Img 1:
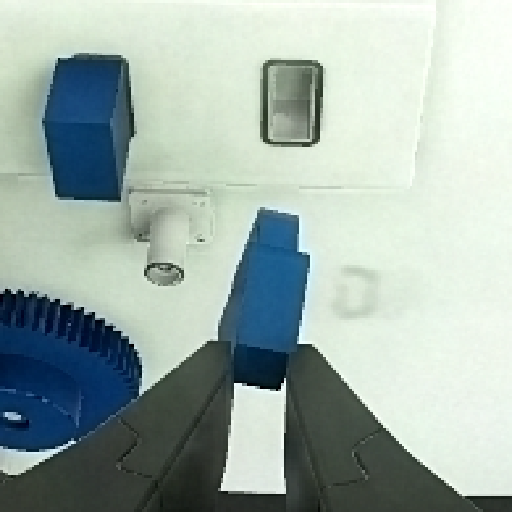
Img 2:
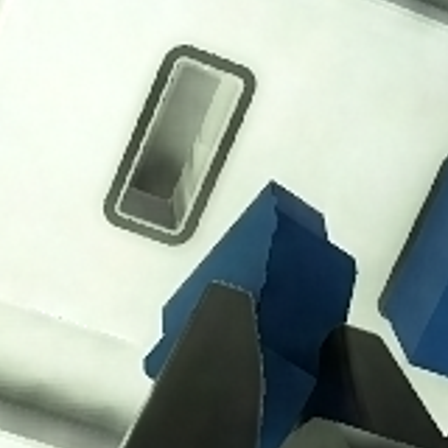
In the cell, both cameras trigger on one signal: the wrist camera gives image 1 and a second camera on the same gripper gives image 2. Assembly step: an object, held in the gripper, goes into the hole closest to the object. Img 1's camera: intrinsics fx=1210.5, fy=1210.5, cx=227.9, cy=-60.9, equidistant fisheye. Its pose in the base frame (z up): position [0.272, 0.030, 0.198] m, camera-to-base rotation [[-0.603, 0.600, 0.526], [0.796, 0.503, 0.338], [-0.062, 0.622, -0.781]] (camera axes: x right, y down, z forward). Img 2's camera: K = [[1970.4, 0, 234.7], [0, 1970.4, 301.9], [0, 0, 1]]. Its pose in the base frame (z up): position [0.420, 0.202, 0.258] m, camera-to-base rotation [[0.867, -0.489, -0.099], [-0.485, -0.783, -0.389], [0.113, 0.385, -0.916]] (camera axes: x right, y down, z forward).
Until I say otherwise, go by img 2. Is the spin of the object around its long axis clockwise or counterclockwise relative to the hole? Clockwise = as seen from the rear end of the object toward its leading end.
clockwise

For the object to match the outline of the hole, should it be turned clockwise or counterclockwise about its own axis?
counterclockwise

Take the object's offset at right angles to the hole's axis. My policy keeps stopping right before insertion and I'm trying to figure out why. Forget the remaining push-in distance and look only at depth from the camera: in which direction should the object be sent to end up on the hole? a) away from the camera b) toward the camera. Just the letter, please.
b

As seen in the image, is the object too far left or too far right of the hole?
Too far right

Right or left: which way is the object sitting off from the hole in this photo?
right

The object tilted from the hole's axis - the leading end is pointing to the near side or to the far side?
near side

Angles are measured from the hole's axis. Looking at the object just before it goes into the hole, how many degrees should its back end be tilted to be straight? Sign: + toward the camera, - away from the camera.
+6°
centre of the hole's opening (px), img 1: [291, 104]
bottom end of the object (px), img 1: [265, 248]
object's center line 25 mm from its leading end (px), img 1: [258, 364]
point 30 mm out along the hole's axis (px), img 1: [287, 232]
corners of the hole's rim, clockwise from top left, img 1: [271, 66], [313, 68], [310, 140], [270, 139]
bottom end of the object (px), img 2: [241, 262]
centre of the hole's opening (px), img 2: [179, 147]
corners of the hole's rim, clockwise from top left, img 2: [180, 59], [241, 82], [177, 232], [117, 211]
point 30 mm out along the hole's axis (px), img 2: [204, 239]
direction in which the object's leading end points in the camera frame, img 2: [-0.06, -0.50, 0.87]
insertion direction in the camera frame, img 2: [-0.11, -0.39, 0.92]
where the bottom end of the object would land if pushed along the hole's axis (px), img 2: [208, 156]
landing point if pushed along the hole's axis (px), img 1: [272, 104]
